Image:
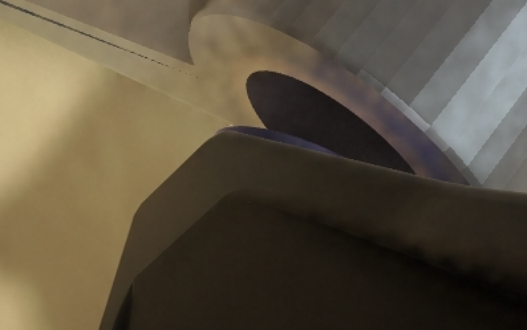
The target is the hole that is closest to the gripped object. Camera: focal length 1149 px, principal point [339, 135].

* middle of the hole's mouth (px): [337, 151]
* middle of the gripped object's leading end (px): [309, 178]
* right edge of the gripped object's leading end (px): [404, 222]
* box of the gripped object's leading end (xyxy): [212, 125, 408, 227]
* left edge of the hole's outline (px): [247, 79]
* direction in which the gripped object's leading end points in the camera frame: [0.37, -0.86, 0.35]
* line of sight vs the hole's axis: 72°
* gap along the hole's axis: 4.4 mm
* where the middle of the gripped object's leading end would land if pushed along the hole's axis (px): [340, 141]
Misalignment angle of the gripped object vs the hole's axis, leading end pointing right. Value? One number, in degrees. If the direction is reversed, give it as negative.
-15
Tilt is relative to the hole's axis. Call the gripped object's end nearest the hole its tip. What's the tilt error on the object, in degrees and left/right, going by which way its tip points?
15° left
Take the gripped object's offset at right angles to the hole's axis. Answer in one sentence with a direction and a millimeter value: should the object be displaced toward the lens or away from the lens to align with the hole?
It should be displaced 2.7 mm away from the lens.
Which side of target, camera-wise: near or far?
Near.
